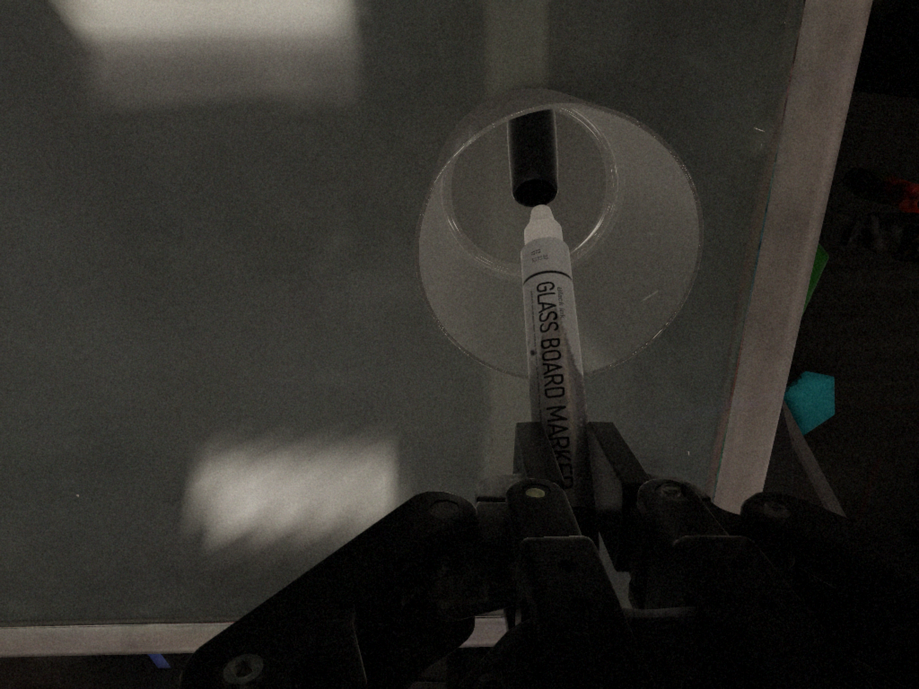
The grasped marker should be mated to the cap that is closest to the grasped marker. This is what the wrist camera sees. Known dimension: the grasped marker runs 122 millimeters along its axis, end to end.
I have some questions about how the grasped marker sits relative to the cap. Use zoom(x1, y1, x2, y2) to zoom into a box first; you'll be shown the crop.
zoom(490, 160, 590, 260)
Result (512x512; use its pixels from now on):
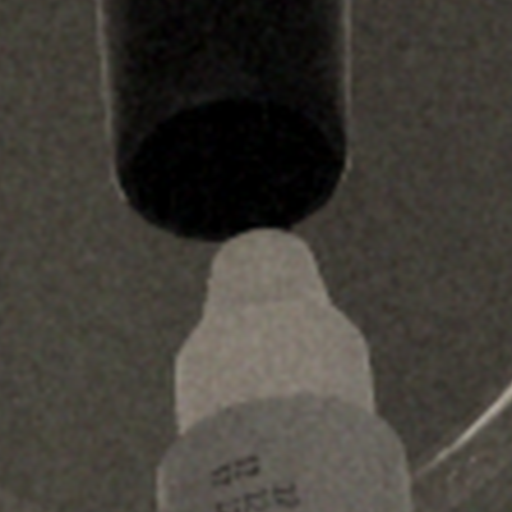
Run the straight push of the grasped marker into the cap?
Yes. It's lined up and straight, so guide it straight in.
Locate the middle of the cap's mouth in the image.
[231, 167]
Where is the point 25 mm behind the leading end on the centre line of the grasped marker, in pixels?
[282, 483]
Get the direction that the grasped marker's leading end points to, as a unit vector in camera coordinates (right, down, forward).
[0.00, -0.87, 0.50]
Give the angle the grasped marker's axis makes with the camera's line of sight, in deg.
47°
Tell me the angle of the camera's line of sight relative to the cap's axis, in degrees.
48°
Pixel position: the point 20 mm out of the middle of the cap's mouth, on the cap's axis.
[245, 402]
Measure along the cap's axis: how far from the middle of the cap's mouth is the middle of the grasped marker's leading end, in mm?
2.6 mm
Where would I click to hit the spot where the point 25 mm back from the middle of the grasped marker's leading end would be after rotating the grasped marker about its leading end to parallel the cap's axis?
[274, 490]
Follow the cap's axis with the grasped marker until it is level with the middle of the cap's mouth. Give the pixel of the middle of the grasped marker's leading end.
[253, 159]
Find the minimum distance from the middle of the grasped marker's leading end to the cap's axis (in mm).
1.6 mm
